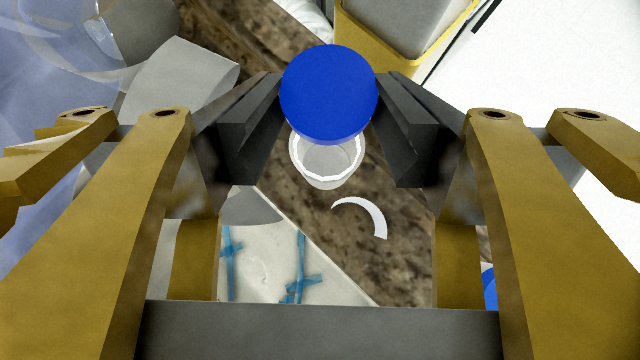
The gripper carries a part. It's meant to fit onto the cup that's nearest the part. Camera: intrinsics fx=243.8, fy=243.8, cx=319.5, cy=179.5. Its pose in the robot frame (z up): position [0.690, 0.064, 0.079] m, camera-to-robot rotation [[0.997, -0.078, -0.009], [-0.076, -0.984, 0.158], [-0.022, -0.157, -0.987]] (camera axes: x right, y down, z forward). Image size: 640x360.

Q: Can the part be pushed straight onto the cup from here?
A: No. Tilt the part's back end 5 degrees to the far side, pivoting on its leading end. Shift the part 16 mm to the near side. Then guide it straight on.

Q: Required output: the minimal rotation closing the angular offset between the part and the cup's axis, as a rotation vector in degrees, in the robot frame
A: [-4, 1, 0]

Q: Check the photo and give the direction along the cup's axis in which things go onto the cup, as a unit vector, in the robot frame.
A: [0.00, 0.00, -1.00]

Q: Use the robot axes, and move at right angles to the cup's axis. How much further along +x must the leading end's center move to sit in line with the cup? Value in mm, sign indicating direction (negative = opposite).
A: -2
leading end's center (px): [328, 100]
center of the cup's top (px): [326, 145]
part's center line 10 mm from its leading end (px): [328, 91]
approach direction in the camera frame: [0.02, 0.16, 0.99]
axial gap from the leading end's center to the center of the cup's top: 23 mm
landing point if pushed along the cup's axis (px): [327, 119]
